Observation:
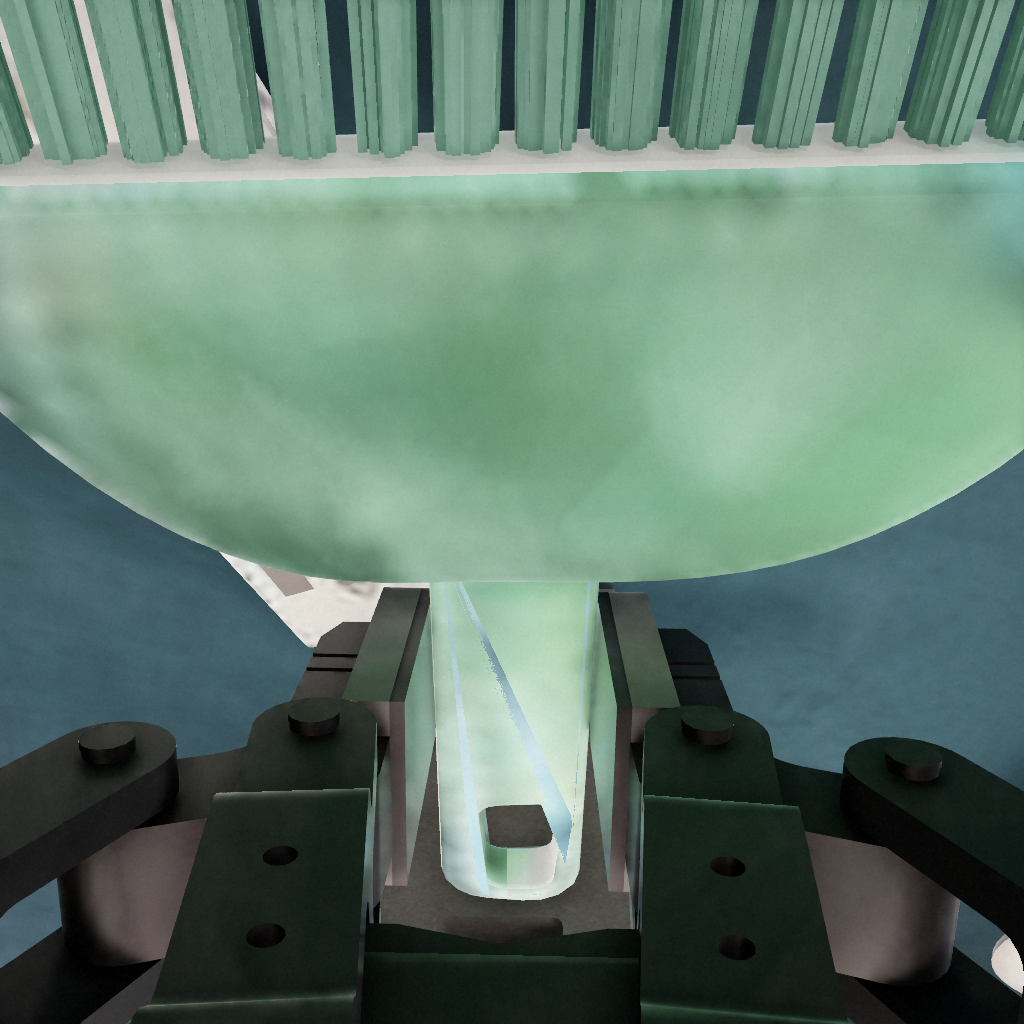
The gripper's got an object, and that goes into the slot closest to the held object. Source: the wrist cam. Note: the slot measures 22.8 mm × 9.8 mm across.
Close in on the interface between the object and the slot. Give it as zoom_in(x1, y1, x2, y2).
zoom_in(260, 380, 870, 990)
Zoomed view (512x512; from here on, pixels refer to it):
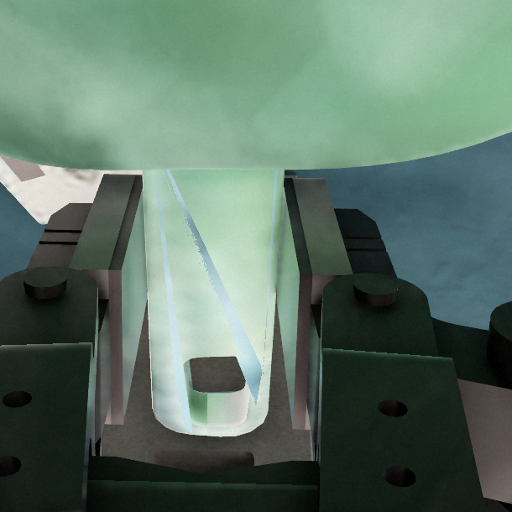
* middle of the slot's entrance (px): (199, 472)
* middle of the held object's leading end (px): (211, 419)
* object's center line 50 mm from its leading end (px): (215, 252)
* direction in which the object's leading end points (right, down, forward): [-0.01, 0.75, 0.66]
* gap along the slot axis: 19.9 mm
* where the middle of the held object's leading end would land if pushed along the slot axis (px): (213, 465)
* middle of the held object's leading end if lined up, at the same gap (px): (196, 426)
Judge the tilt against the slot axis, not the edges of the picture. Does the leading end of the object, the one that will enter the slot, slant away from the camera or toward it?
toward
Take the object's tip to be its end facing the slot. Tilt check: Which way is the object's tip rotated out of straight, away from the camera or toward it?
The tip is rotated 3° toward the camera.
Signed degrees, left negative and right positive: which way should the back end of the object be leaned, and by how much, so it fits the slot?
-2°
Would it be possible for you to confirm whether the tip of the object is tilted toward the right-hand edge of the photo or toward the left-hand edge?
It is tilted toward the left-hand edge.
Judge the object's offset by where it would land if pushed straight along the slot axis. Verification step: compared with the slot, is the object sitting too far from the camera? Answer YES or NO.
YES
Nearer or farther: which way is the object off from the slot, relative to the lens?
Farther
